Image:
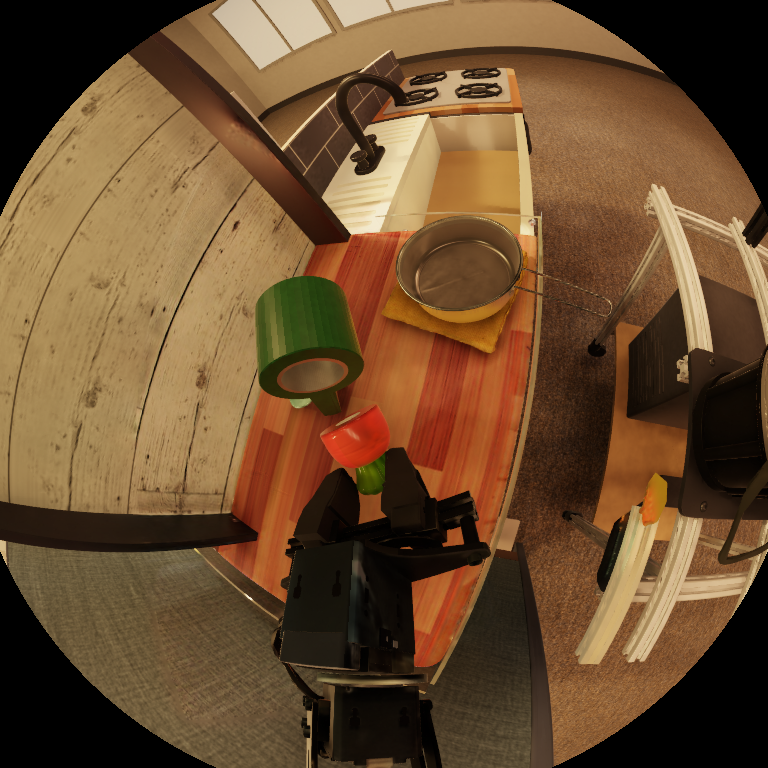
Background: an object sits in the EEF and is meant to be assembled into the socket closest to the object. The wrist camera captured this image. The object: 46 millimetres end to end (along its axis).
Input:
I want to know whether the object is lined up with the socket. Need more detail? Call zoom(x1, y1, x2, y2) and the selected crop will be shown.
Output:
zoom(210, 300, 420, 510)
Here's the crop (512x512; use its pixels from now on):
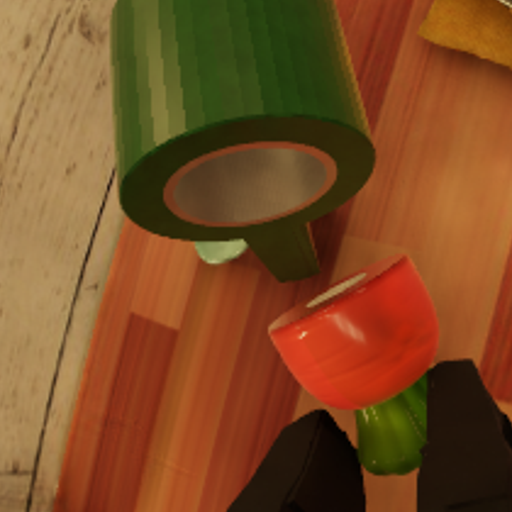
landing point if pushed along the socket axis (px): (308, 177)
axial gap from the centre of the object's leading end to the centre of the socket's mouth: 29.6 mm
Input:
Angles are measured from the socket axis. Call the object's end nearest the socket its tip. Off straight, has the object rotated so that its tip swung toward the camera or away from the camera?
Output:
Toward the camera
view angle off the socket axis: 64 degrees
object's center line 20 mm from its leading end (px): (376, 365)
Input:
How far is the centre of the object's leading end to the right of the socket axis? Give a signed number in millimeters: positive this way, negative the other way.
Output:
14.6
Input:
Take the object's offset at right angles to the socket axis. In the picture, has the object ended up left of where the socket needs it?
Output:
No
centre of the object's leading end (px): (334, 290)
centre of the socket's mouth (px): (249, 188)
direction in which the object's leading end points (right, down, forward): [-0.47, -0.88, -0.05]
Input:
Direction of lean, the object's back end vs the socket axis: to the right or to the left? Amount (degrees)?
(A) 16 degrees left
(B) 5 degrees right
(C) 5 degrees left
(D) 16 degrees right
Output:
D
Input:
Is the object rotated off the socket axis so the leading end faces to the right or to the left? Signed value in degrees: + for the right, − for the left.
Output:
-16
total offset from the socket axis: 14.6 mm
